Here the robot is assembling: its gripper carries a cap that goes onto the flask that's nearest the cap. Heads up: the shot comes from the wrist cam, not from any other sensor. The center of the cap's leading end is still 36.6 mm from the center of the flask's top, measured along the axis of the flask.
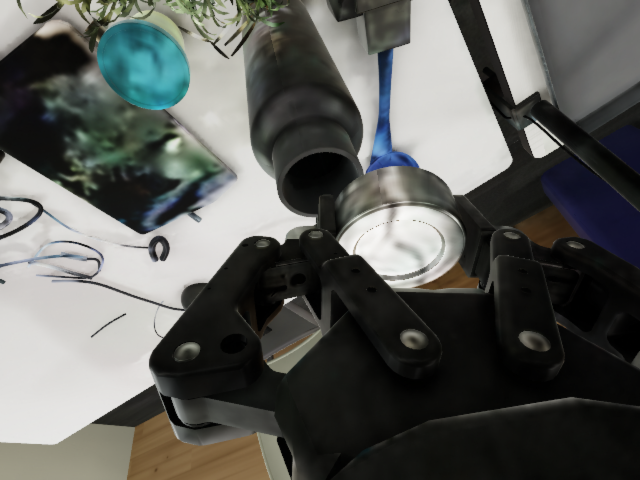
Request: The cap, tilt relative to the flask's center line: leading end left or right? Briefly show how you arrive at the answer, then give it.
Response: Leading end at [391, 215]
20 mm back along its center line: [397, 247]
If it were straight, that would be at [406, 247]
The difference has a component of 8.3 px left
At about 2.38 px/mm, that's 8.3 / 2.38 = 3.5 mm
Its rear end leans asin(3.5 / 20) = 10° that way, so its leading end points right
So: right

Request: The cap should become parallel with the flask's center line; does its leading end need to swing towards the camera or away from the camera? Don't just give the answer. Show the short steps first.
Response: Leading end at [391, 215]
20 mm back along its center line: [397, 247]
If it were straight, that would be at [406, 247]
The difference has a component of 2.4 px towards the camera
At about 1.38 px/mm, that's 2.4 / 1.38 = 1.7 mm
Its rear end leans asin(1.7 / 20) = 5° that way, so its leading end points away from the camera
So: towards

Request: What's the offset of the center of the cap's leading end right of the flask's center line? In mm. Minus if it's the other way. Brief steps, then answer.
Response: Leading end at [391, 215], flask at [321, 185]
Gap along the axis ≈ 36.6 mm
Pushed straight on, it lands at [369, 169]
Its miss has a component of 51.4 px right
Scale that way ≈ 1.86 px/mm
Offset = 51.4 / 1.86 = 27.6 mm
So: 27.6
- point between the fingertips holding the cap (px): [387, 210]
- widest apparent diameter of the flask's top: 89 px
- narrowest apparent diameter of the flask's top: 69 px
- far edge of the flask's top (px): [334, 214]
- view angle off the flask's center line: 40 degrees
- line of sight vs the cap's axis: 44 degrees
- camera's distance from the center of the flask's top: 19.0 cm
